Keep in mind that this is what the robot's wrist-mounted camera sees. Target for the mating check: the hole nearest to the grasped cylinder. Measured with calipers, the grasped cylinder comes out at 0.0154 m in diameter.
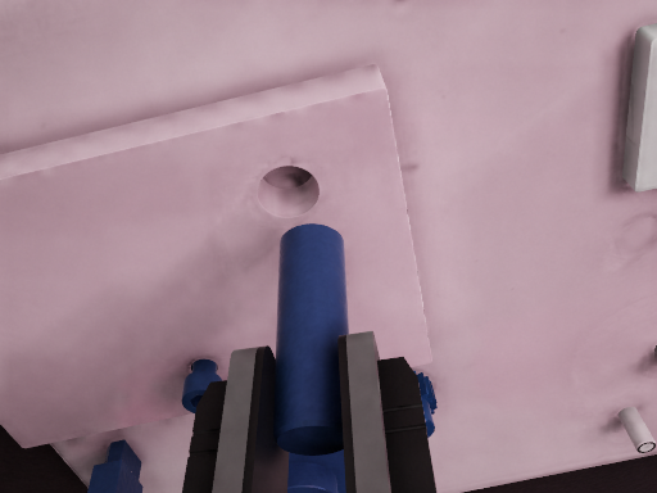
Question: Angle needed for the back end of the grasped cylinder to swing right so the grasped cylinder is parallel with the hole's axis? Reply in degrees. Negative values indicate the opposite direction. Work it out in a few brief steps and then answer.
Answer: Leading end at [311, 242]
30 mm back along its center line: [312, 353]
If it were straight, that would be at [321, 334]
The difference has a component of 10.1 px left
At about 4.91 px/mm, that's 10.1 / 4.91 = 2.1 mm
Its back end leans asin(2.1 / 30) = 4° that way, so its leading end points right
=> 4
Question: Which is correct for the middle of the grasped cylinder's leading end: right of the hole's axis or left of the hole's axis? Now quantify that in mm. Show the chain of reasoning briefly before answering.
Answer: Leading end at [311, 242], hole at [288, 192]
Gap along the axis ≈ 22.7 mm
Pushed straight in, it lands at [306, 190]
Its miss has a component of 17.8 px right
Scale that way ≈ 3.77 px/mm
Offset = 17.8 / 3.77 = 4.7 mm
=> Right, 4.7 mm
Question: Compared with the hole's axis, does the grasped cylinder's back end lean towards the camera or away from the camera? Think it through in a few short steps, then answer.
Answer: If it were straight, the grasped cylinder would be seen about 38° from end-on
It's seen about 50° from end-on
Its back end leans 50 - 38 = 12° away from the camera, so its leading end points towards the camera
=> Away
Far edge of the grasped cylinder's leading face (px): [313, 263]
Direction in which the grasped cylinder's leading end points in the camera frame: [-0.02, -0.77, 0.64]
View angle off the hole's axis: 33°
